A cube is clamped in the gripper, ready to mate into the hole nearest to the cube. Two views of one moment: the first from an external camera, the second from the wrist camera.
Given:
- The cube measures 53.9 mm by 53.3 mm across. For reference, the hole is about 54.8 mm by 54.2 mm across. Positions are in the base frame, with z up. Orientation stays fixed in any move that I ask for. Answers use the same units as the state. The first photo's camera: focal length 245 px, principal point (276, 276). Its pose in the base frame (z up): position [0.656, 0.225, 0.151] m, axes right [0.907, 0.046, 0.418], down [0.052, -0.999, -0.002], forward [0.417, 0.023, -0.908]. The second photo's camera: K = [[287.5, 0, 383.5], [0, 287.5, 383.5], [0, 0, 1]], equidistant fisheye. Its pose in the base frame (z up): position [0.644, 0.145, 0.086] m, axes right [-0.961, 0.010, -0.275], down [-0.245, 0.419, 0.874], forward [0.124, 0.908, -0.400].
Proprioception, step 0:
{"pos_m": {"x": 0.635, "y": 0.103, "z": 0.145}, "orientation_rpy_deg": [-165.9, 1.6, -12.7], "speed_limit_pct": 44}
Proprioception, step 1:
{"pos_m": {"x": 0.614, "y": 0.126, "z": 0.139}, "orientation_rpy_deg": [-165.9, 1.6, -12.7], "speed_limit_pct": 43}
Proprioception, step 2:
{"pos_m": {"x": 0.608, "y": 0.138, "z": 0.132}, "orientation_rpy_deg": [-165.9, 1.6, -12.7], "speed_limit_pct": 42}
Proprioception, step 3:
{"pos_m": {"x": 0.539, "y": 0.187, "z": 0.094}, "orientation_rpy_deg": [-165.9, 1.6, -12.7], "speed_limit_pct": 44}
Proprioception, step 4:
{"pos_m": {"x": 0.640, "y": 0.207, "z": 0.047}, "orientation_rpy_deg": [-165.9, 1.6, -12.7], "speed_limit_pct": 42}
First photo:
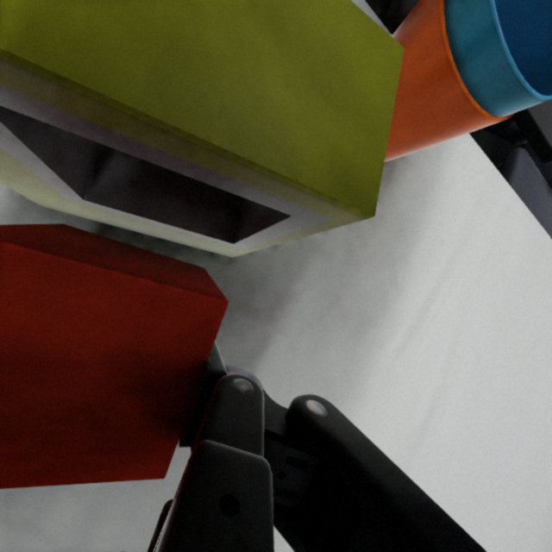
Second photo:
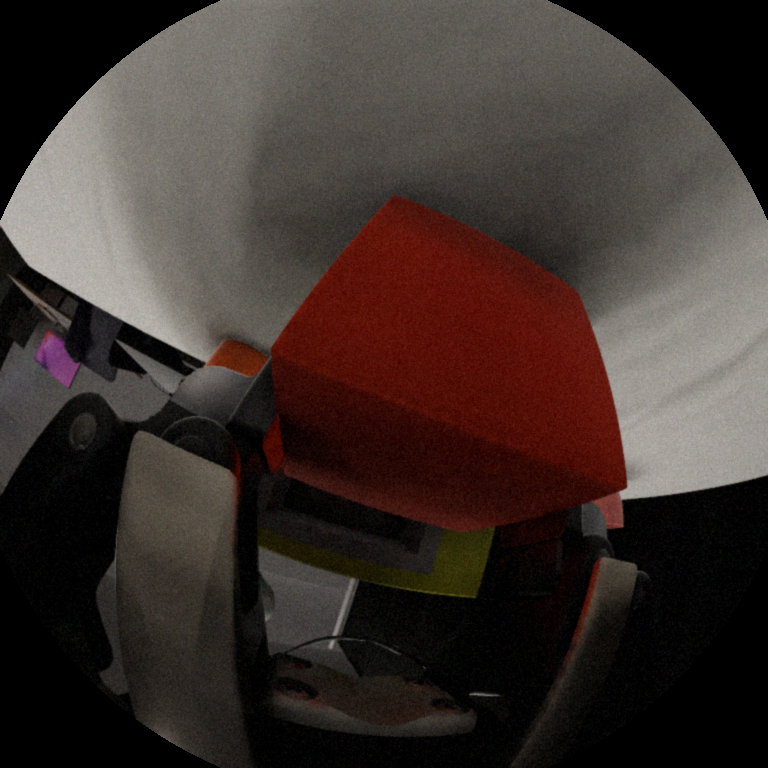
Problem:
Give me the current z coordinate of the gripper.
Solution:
0.047 m
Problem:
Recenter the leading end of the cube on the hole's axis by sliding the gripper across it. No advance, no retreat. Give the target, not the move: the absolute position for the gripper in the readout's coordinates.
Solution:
{"x": 0.647, "y": 0.206, "z": 0.059}
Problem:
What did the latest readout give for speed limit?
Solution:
42%
